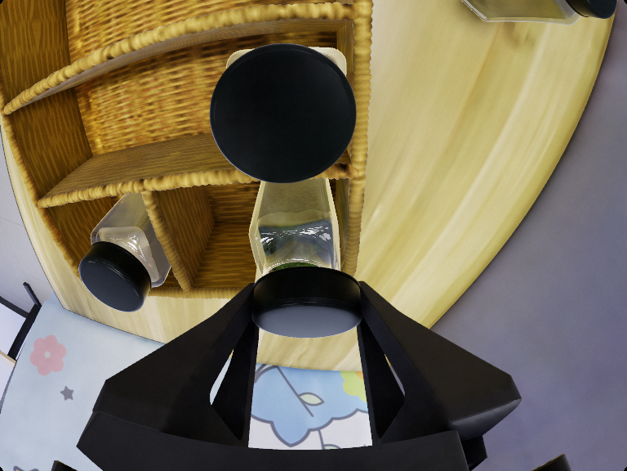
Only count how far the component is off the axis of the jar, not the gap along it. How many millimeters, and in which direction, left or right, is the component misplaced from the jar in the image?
4 mm, right

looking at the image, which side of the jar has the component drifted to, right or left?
right

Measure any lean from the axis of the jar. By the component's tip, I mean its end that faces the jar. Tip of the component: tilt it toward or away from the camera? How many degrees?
Away, 15°

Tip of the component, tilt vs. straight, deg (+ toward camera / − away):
15°

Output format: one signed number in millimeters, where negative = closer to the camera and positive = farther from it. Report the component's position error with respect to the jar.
-5

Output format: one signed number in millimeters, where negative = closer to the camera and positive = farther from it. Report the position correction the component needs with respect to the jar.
5
